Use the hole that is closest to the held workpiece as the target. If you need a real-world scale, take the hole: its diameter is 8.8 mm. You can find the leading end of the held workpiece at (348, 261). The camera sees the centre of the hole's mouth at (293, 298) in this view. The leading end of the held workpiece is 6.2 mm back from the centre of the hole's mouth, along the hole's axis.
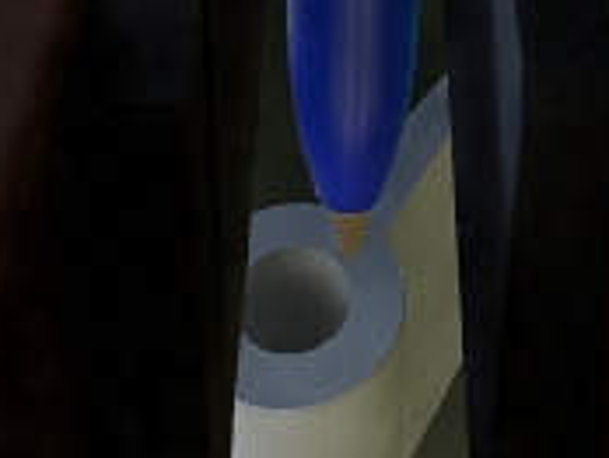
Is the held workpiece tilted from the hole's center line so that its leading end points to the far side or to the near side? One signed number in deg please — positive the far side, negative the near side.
0
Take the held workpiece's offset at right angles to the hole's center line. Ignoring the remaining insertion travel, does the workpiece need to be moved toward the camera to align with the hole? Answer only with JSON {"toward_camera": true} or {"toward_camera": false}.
{"toward_camera": false}
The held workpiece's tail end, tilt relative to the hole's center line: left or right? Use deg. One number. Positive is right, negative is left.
+1
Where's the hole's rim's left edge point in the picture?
(233, 302)
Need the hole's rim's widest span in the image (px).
120 px
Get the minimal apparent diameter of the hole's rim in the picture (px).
105 px
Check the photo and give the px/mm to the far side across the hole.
12.1
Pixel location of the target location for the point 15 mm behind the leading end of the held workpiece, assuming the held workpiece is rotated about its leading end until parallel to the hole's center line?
(348, 112)
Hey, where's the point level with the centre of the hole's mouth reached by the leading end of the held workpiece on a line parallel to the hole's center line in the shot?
(348, 316)
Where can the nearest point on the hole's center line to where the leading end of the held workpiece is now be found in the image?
(291, 243)
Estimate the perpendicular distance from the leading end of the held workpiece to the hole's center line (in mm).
4.5 mm
